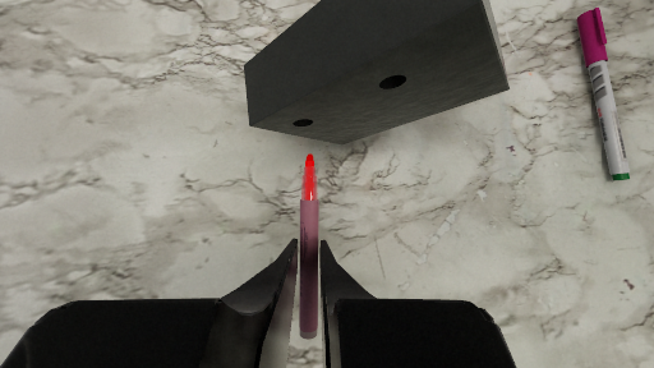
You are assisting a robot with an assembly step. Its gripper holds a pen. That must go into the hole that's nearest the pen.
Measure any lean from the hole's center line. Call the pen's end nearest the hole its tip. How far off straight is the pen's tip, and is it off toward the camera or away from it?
9°, toward the camera
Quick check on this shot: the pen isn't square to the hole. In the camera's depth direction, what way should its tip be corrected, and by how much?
Away from the camera, 9°
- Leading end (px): (309, 153)
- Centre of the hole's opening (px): (303, 123)
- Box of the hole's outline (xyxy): [292, 119, 313, 126]
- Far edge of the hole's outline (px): (303, 126)
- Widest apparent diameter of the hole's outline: 20 px
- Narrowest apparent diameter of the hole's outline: 7 px
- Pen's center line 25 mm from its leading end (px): (309, 197)
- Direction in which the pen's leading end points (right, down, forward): [0.01, -1.00, -0.04]
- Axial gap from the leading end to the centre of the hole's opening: 18.1 mm
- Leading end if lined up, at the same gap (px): (306, 153)
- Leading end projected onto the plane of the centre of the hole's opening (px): (306, 122)
